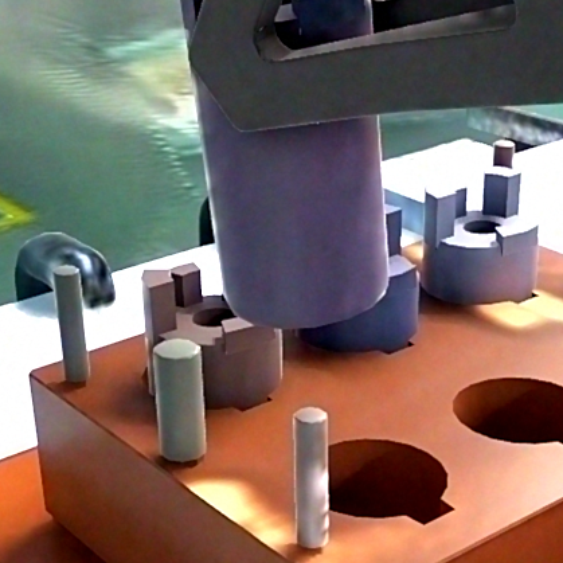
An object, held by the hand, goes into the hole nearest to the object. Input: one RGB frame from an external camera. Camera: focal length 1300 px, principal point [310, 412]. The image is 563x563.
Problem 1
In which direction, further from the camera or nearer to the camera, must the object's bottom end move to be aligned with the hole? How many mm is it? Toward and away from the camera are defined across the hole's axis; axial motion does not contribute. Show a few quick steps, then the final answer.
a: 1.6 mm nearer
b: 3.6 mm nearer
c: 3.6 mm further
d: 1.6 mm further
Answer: Lower end at [306, 291], hole at [380, 480]
Gap along the axis ≈ 40.3 mm
Pushed straight in, it lands at [309, 485]
Its miss has a component of 4.5 px nearer to the camera
Scale that way ≈ 2.77 px/mm
Offset = 4.5 / 2.77 = 1.6 mm
=> d

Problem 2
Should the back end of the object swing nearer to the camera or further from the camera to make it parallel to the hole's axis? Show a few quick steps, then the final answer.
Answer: If it were straight, the object would be seen about 66° from end-on
It's seen about 63° from end-on
Its back end leans 66 - 63 = 3° nearer to the camera, so its lower end points further from the camera
=> Further

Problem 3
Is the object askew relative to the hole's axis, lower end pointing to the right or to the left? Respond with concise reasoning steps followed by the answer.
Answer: Lower end at [306, 291]
30 mm back along its center line: [289, 129]
If it were straight, that would be at [304, 125]
The difference has a component of 14.4 px to the left
At about 6.06 px/mm, that's 14.4 / 6.06 = 2.4 mm
Its back end leans asin(2.4 / 30) = 5° that way, so its lower end points to the right
=> Right

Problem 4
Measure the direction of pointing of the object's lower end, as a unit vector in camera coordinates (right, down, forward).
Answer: [0.09, 0.84, 0.54]

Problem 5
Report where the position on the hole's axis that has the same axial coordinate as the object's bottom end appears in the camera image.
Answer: [383, 287]
